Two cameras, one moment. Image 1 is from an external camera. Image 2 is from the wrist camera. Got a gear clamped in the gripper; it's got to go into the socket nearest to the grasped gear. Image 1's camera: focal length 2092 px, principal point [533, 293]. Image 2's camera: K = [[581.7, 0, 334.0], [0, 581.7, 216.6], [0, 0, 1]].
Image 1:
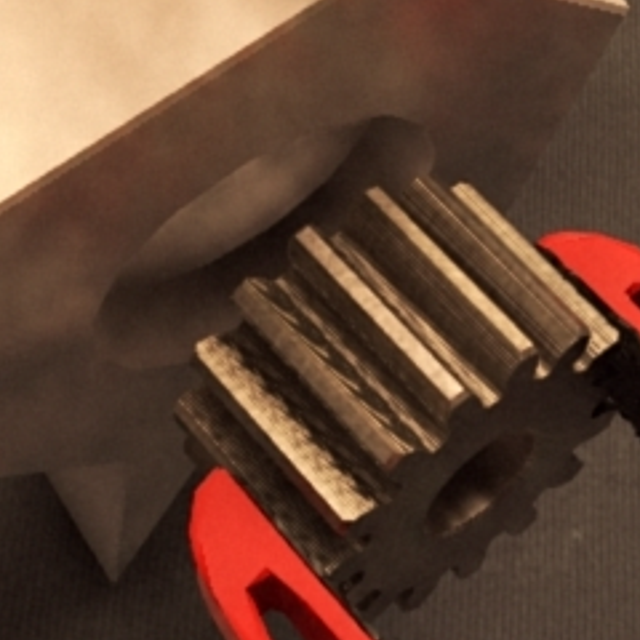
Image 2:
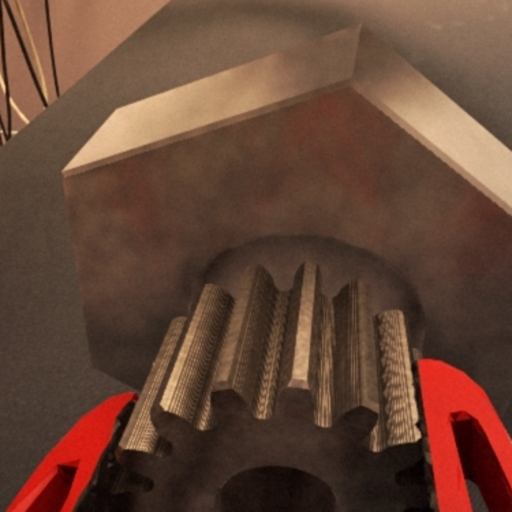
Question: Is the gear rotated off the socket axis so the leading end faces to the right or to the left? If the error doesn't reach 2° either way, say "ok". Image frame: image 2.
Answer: left
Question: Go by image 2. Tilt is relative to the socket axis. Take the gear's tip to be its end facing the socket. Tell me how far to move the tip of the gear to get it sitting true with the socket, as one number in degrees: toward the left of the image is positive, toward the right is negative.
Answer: -3.0°
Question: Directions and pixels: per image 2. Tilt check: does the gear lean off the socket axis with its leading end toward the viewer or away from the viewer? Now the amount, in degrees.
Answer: 10.2° away
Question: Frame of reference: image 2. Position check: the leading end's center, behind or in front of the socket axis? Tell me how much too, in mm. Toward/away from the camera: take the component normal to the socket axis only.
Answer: 3.5 mm in front
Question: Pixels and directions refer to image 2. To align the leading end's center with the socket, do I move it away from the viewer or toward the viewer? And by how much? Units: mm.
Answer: 3.5 mm away
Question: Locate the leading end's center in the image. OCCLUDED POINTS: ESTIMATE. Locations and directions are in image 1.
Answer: [331, 321]
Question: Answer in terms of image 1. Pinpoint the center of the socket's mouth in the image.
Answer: [268, 247]
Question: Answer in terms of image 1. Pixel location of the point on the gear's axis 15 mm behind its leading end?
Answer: [418, 415]
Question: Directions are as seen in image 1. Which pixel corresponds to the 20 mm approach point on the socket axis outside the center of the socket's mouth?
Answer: [364, 388]
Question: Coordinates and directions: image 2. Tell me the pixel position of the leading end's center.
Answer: [293, 368]
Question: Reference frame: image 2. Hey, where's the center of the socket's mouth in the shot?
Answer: [306, 326]
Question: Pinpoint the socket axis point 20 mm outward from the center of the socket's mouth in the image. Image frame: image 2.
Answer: [288, 420]
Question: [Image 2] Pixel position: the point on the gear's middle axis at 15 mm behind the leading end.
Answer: [285, 442]
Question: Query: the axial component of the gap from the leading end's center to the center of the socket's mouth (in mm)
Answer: 12.7
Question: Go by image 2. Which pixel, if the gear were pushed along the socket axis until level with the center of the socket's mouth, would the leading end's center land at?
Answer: [304, 312]
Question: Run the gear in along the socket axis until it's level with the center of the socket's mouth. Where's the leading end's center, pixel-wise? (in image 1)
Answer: [270, 231]
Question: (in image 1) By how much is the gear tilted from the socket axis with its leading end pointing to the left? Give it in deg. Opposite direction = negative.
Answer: +7.9
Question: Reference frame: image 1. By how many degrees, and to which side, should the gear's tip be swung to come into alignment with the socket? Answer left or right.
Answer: 7.9 degrees, right
